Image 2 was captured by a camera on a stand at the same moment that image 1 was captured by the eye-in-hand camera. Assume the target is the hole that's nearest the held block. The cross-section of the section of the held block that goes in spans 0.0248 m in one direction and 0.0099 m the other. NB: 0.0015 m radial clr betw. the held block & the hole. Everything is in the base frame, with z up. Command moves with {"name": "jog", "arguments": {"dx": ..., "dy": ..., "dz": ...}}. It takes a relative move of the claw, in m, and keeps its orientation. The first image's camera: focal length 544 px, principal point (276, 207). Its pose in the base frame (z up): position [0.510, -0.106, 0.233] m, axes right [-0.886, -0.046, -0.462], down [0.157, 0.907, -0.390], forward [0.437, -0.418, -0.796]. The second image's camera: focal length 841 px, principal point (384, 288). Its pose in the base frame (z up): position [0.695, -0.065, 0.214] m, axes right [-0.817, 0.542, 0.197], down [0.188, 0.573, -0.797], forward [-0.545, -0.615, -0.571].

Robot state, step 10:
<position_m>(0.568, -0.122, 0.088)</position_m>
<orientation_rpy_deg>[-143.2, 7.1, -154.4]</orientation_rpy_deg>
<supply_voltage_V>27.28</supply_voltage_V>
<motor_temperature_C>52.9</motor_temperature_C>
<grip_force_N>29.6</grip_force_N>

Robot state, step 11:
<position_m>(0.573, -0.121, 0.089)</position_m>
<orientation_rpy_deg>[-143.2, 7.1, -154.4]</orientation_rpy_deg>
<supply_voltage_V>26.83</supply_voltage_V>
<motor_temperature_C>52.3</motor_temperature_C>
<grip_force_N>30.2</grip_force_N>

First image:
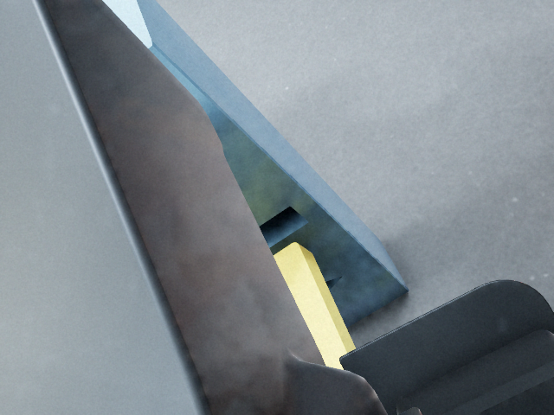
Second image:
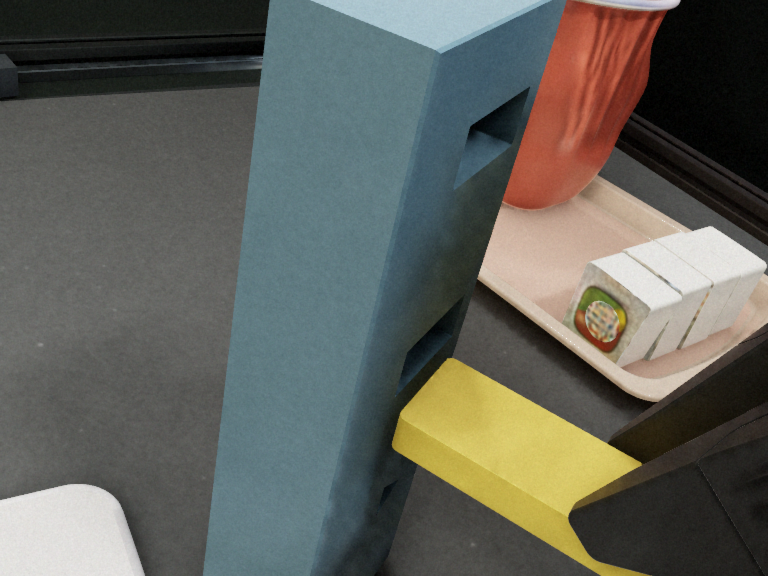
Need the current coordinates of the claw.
(0.573, -0.121, 0.089)
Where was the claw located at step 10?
(0.568, -0.122, 0.088)
